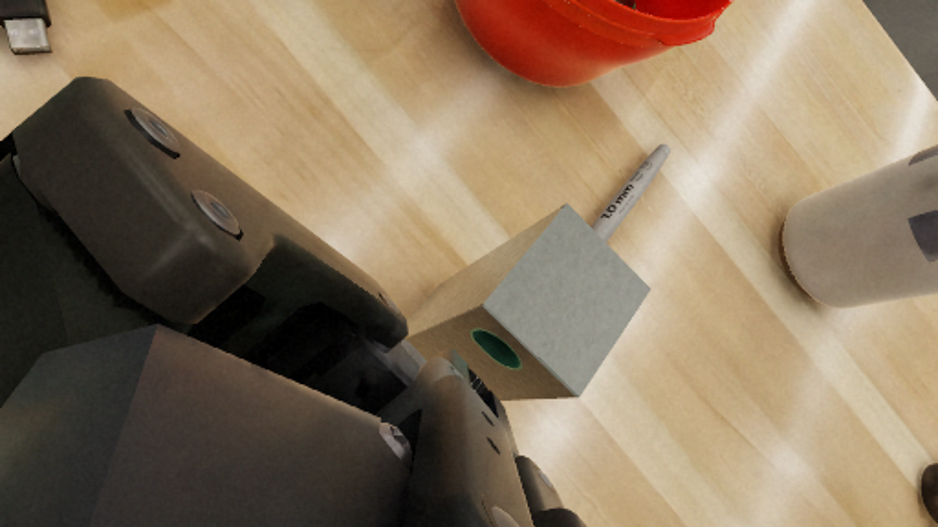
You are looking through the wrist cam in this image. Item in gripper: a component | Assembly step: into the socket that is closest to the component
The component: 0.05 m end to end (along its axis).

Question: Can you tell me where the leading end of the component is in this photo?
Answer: (473, 379)
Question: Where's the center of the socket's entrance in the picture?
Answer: (495, 348)
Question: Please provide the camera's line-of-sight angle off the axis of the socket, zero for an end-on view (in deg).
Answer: 70
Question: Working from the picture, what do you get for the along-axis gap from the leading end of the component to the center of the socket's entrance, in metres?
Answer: 0.0106
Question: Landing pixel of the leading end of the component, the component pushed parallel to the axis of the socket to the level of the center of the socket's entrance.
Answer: (496, 349)
